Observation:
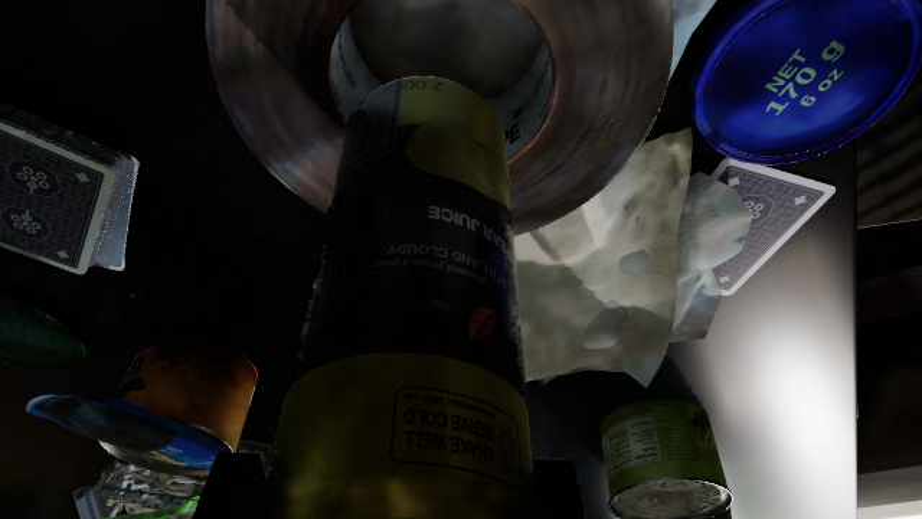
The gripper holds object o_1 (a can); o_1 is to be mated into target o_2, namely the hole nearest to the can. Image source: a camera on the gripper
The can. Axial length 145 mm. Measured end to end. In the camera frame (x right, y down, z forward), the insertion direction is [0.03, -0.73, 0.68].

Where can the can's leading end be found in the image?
(426, 136)
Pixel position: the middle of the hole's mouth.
(440, 88)
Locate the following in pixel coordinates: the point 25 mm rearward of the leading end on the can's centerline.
(423, 182)
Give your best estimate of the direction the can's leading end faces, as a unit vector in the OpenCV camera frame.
[0.00, -0.74, 0.68]
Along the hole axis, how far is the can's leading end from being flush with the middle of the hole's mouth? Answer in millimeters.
5 mm
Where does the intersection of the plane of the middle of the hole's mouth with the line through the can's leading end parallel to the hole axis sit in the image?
(427, 128)
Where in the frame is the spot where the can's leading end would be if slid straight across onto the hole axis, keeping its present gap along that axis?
(439, 96)
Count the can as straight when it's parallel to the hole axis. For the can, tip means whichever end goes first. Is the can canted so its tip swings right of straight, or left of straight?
Left
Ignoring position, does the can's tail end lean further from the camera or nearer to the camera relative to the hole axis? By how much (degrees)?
further, 0.3°
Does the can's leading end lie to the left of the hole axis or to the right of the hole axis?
left
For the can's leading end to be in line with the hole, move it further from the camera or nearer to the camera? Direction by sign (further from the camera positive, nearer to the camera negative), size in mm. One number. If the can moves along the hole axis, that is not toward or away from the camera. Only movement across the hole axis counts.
-17
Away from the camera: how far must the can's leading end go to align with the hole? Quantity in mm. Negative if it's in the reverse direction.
-17
